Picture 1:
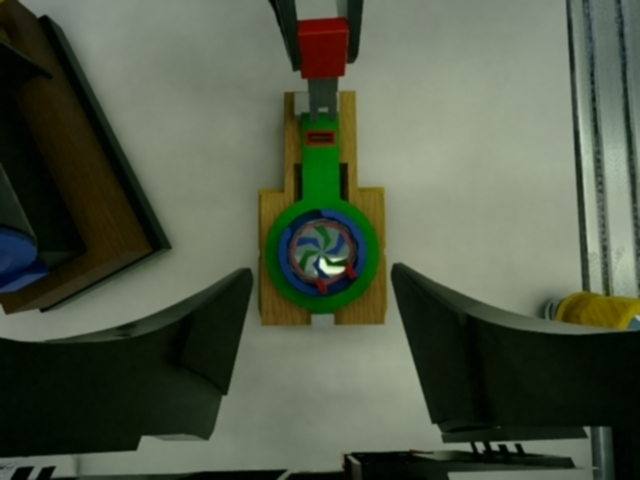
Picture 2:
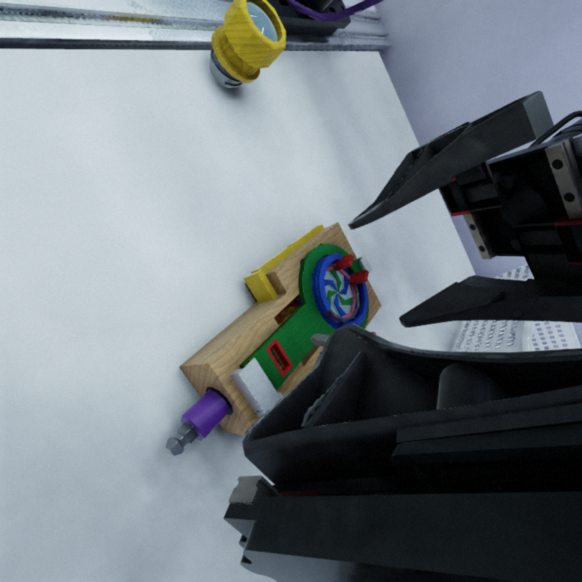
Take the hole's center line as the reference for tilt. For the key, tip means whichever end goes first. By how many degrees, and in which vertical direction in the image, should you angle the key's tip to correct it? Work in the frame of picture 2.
10° down

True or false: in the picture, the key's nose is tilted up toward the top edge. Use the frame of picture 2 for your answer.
True

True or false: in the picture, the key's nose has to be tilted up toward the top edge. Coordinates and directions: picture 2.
False

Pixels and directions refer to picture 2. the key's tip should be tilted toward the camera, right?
yes

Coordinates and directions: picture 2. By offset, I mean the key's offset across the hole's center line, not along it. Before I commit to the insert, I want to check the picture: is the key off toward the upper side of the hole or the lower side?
It's off toward the upper side in the picture.

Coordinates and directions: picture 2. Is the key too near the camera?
No

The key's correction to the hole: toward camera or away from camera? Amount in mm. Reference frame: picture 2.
Toward camera, 3 mm.

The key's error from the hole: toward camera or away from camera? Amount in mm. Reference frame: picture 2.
Away from camera, 3 mm.
